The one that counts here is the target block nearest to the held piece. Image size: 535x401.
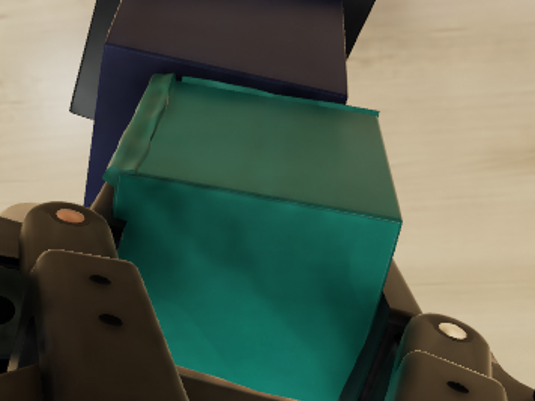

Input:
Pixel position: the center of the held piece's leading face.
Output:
(246, 189)

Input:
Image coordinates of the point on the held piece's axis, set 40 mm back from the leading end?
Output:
(234, 294)

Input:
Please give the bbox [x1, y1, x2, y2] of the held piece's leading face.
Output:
[129, 68, 380, 298]

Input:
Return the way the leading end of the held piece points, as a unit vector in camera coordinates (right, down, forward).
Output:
[0.09, -0.45, 0.89]

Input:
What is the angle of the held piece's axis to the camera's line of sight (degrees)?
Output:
26 degrees

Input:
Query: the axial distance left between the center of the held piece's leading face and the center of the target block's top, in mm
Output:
5.3 mm

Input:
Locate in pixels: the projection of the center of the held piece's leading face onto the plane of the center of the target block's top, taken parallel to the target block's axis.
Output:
(248, 174)

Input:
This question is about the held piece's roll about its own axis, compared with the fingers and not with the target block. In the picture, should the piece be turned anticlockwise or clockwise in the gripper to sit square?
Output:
clockwise

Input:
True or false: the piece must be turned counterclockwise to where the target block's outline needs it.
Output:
False

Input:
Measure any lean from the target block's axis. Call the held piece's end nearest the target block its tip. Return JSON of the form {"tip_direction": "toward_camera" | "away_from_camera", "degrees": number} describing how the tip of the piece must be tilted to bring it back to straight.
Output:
{"tip_direction": "toward_camera", "degrees": 12}

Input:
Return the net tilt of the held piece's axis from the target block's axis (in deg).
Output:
12 degrees
